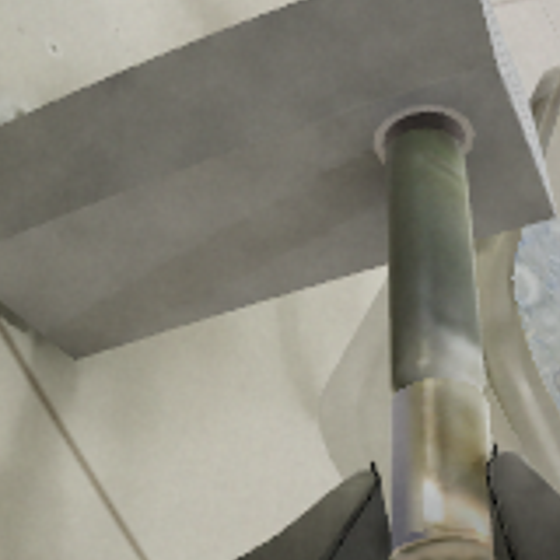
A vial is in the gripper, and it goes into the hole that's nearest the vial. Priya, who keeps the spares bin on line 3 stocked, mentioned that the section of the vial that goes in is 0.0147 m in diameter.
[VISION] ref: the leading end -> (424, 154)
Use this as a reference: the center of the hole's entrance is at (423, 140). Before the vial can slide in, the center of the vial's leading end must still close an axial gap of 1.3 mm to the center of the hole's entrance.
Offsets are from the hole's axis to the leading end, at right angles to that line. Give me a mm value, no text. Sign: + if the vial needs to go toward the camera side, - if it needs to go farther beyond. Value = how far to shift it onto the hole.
2
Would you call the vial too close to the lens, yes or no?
No
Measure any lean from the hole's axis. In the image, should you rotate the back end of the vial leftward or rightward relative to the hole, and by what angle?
Rightward, 4°
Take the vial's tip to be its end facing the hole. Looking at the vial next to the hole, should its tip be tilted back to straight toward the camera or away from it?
Its tip should be tilted back toward the camera.
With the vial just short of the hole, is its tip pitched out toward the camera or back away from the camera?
Back away from the camera
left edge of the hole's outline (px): (382, 146)
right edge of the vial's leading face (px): (464, 150)
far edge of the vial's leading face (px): (428, 182)
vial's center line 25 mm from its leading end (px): (430, 253)
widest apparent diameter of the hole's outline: 83 px
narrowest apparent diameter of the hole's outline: 55 px
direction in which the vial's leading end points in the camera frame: [0.03, -0.86, 0.51]
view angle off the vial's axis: 42°
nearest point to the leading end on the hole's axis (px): (424, 145)
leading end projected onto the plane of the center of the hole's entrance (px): (423, 148)
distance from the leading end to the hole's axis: 2 mm
